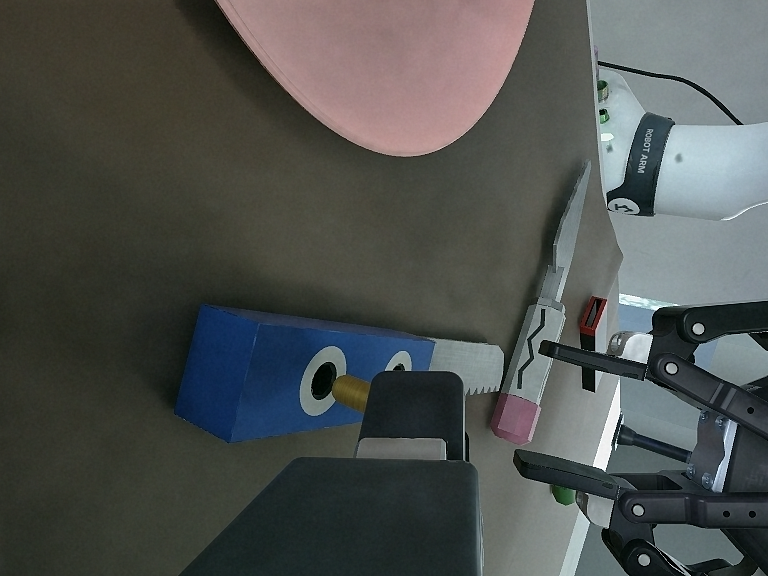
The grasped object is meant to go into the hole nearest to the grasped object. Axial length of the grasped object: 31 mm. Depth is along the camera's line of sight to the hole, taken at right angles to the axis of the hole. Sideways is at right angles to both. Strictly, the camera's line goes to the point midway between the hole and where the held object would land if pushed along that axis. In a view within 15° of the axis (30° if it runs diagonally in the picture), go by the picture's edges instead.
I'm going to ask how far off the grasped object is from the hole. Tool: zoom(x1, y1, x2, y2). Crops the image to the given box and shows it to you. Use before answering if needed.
zoom(270, 310, 380, 420)
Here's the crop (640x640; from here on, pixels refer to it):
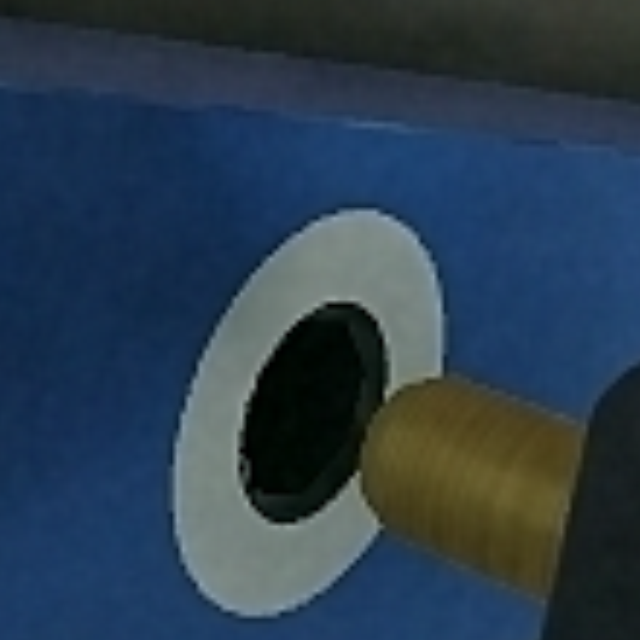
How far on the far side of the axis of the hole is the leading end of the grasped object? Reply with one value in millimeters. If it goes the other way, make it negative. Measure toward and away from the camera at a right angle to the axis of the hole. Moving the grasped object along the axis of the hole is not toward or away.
-6
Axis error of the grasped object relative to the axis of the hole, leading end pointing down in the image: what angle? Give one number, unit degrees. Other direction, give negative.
-1.2
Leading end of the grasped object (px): (396, 443)
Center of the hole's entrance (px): (315, 410)
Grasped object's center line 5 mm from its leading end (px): (480, 478)
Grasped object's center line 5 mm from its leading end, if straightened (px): (481, 476)
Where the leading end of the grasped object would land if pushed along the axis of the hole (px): (246, 385)
